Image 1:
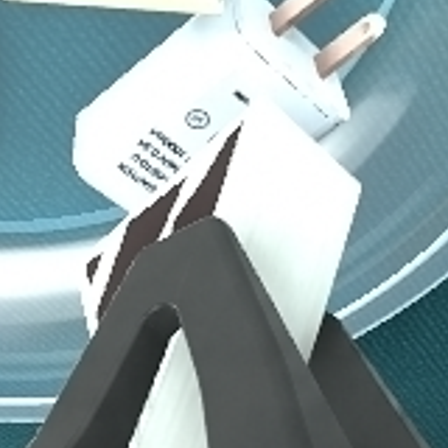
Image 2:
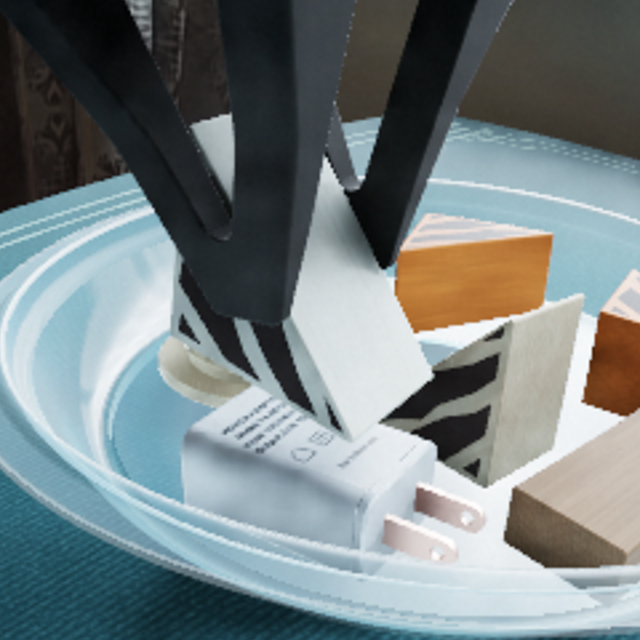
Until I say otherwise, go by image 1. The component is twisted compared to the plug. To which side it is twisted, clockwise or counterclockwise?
Clockwise

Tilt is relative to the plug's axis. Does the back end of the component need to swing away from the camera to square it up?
Yes

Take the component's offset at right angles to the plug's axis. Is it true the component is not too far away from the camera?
No

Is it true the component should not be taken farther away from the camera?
Yes

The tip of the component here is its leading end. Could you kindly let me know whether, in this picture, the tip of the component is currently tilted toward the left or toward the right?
The tip is tilted toward the left.
